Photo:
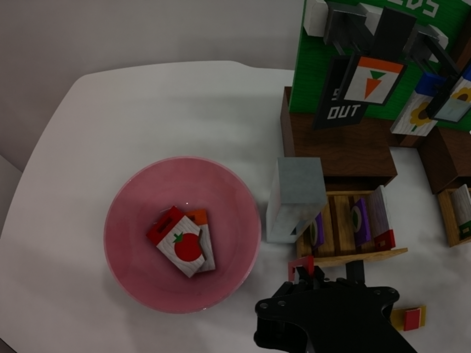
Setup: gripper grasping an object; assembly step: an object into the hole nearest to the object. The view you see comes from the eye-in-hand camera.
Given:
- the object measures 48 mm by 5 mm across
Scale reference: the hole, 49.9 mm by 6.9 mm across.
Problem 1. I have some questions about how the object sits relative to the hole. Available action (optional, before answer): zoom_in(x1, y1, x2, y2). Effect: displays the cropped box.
zoom_in(240, 180, 340, 280)
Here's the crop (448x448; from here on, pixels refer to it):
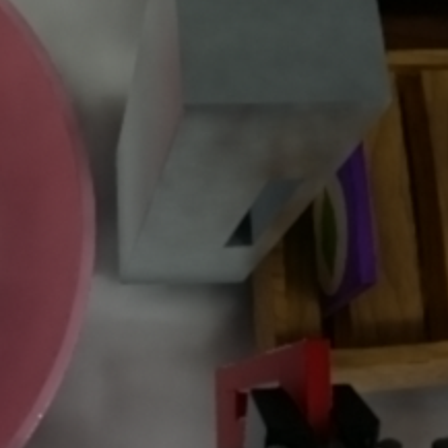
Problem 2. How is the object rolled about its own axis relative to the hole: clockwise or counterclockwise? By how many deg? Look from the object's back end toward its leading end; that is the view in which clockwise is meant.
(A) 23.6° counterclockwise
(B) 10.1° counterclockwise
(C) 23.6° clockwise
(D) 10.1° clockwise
D
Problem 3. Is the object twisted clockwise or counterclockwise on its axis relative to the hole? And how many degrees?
Clockwise, 10.1°
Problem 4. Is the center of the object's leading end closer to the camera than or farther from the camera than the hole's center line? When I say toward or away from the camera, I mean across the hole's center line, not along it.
Farther
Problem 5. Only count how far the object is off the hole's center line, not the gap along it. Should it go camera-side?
Yes.
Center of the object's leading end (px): (266, 355)
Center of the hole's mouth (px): (259, 216)
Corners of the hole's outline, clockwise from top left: (268, 179), (305, 178), (252, 246), (222, 247)
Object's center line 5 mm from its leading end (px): (267, 380)
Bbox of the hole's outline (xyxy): [222, 178, 305, 247]
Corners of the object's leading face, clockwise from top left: (214, 369), (304, 339), (329, 338), (235, 368)
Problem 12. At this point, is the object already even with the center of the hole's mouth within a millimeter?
No
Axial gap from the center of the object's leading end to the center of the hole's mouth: 2.8 cm
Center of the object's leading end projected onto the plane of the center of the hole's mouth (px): (258, 222)
